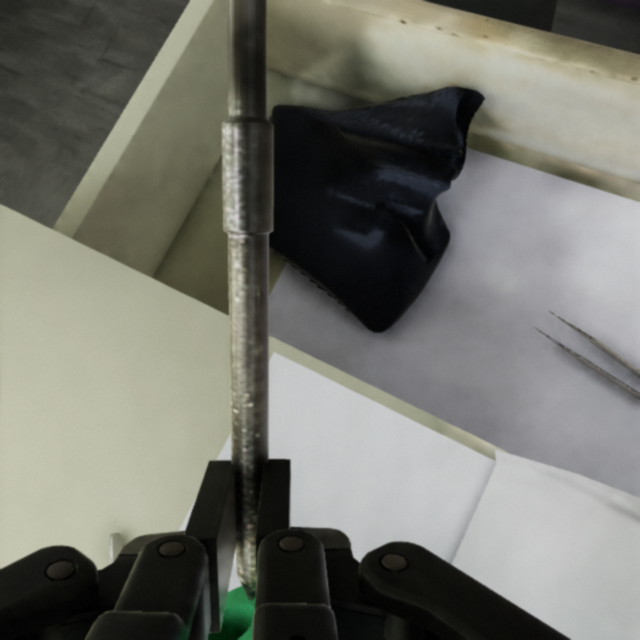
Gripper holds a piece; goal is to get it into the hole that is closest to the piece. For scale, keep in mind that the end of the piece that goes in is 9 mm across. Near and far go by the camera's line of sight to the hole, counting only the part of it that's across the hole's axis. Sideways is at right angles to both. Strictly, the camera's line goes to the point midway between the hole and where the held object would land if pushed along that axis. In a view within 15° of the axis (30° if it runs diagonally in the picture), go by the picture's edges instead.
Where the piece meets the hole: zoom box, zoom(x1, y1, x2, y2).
zoom(120, 450, 310, 640)
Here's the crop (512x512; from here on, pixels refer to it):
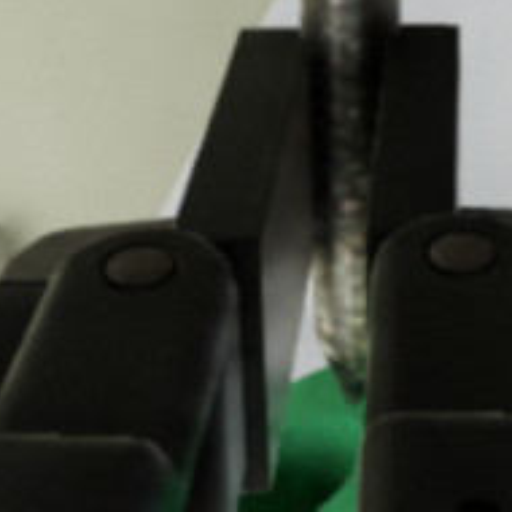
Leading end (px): (353, 402)
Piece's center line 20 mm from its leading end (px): (352, 218)
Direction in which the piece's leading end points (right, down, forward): [-0.02, 0.97, 0.22]
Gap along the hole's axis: 0.0011 m
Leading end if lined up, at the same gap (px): (291, 462)
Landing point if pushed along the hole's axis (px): (358, 411)

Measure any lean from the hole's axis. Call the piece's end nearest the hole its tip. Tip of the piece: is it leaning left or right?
Left.

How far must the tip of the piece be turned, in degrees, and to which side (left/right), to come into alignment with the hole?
24 degrees, right
